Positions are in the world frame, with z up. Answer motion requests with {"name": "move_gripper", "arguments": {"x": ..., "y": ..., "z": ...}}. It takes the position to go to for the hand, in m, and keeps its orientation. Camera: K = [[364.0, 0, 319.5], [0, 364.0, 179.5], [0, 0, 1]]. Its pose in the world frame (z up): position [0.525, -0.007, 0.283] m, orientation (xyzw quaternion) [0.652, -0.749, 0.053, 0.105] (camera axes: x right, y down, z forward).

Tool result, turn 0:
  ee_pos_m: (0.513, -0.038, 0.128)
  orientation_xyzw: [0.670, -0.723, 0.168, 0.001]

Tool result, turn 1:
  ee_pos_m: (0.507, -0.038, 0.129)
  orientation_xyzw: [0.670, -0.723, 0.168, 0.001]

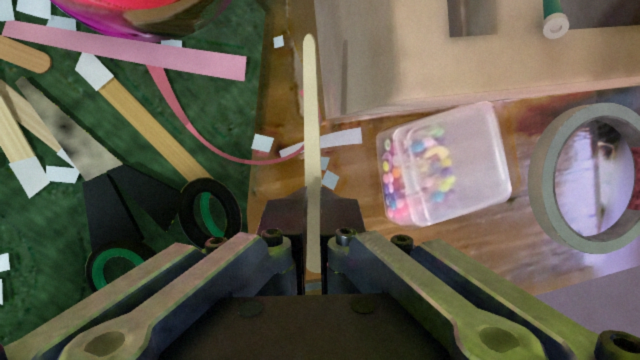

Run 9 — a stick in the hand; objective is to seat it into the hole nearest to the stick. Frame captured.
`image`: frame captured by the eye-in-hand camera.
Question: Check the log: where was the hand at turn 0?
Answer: (0.513, -0.038, 0.128)

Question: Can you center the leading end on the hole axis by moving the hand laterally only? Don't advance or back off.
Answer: {"name": "move_gripper", "arguments": {"x": 0.506, "y": -0.038, "z": 0.131}}
